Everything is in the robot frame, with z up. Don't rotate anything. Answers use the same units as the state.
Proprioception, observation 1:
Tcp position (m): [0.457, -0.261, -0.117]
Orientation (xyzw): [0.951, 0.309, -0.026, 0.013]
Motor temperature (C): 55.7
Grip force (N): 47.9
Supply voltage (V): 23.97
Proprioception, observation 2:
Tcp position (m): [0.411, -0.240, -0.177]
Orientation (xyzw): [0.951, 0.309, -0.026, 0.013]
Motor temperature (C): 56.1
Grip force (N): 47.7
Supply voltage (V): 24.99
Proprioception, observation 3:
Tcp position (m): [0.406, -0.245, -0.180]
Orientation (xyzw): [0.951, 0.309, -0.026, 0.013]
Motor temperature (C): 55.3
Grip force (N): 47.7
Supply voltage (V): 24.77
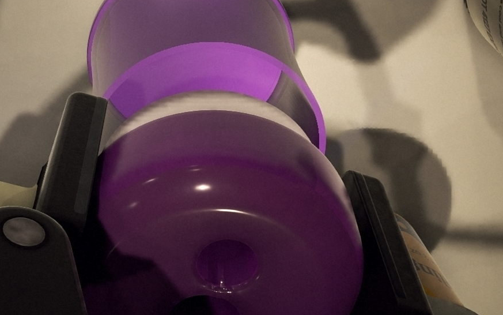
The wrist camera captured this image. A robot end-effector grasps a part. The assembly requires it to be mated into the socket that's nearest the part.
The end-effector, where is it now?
[0.406, -0.245, -0.180]

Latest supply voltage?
24.77 V

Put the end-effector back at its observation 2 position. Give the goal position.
[0.411, -0.240, -0.177]
